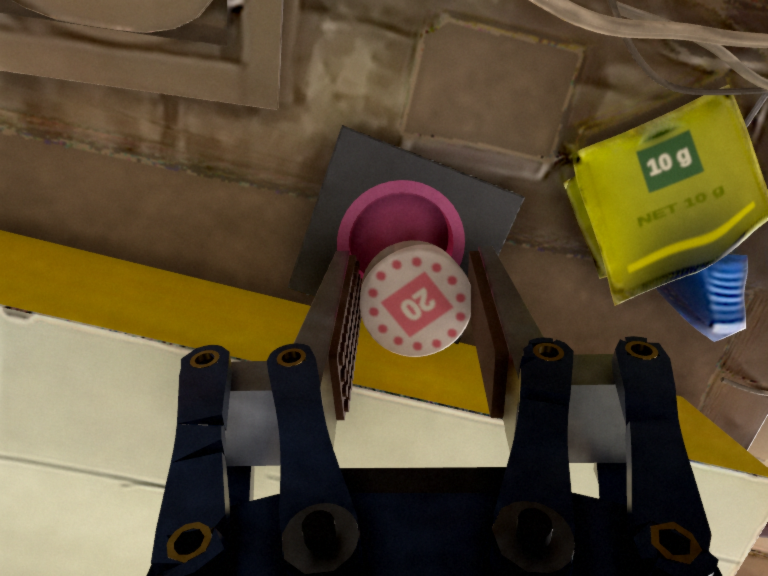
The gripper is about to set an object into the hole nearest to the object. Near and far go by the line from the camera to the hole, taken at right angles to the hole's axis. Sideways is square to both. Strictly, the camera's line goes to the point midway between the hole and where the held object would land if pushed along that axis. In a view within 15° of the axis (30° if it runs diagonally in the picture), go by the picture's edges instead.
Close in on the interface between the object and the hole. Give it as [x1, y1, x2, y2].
[270, 150, 560, 440]
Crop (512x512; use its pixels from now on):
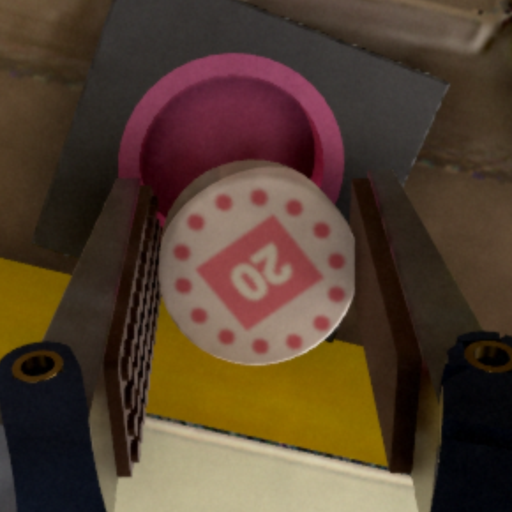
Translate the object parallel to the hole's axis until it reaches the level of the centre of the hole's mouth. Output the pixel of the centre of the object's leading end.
[245, 235]
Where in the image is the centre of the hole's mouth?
[231, 168]
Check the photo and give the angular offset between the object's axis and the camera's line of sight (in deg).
16.3°
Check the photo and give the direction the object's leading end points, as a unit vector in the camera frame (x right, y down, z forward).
[-0.04, -0.26, 0.97]
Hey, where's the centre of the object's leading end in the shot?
[251, 249]
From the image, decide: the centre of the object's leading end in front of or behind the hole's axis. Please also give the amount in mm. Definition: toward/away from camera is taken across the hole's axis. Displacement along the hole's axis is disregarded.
Behind, 14 mm
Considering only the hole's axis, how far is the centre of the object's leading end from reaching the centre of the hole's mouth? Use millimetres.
Can't tell exactly when looking along the axis: probably 4 to 22 mm. A look from the side would settle it.
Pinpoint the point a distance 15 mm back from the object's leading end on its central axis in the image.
[259, 272]
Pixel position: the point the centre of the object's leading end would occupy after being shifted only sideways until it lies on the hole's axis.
[236, 179]
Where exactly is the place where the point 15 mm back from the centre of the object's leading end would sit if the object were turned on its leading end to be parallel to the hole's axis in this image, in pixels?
[260, 277]
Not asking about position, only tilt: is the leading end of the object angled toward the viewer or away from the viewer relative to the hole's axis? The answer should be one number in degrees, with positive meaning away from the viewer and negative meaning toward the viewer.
+3.5
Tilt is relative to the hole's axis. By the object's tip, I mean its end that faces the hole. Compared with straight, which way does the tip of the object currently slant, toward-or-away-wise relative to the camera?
Away from the camera
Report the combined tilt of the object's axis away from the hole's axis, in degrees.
3.5°
